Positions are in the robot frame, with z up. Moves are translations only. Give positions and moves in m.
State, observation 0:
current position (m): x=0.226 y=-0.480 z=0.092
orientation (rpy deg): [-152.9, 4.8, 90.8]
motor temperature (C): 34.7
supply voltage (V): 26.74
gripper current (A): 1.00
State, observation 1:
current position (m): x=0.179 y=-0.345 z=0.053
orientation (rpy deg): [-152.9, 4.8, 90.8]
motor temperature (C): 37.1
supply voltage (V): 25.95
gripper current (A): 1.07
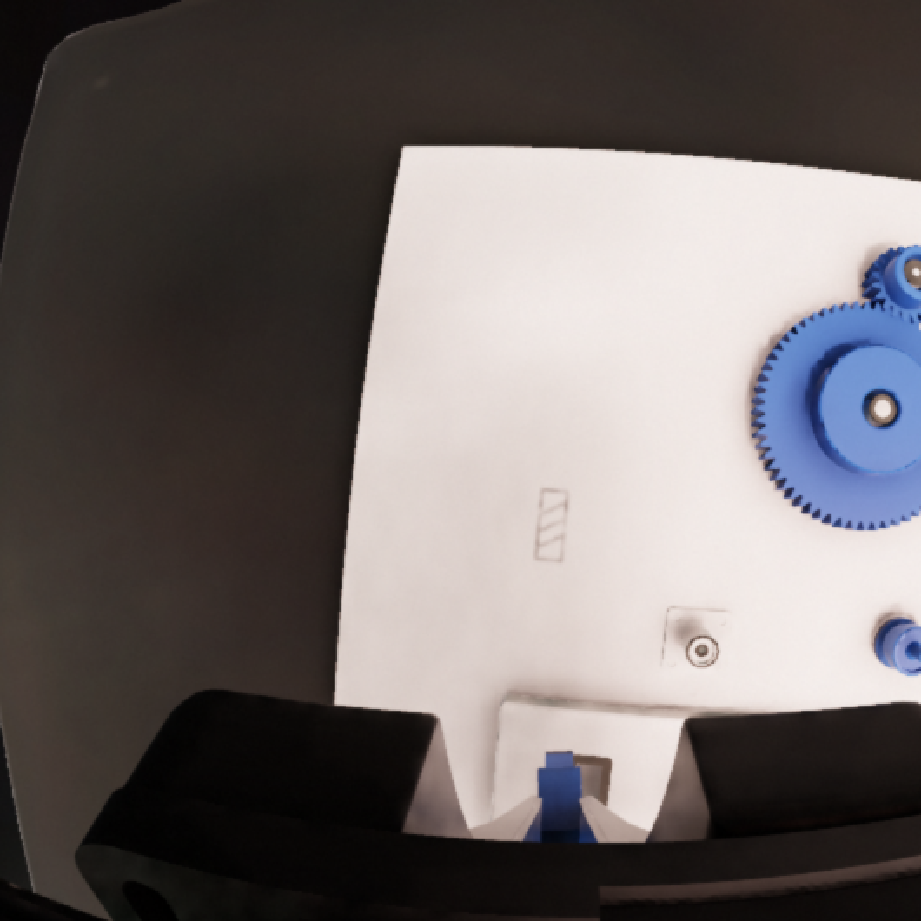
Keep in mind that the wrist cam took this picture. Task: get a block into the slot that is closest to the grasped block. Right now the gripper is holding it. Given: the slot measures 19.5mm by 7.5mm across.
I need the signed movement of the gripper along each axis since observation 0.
x=-0.047 y=0.135 z=-0.039
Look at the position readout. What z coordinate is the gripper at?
0.053
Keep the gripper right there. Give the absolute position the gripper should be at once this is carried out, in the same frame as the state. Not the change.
x=0.179 y=-0.345 z=0.053
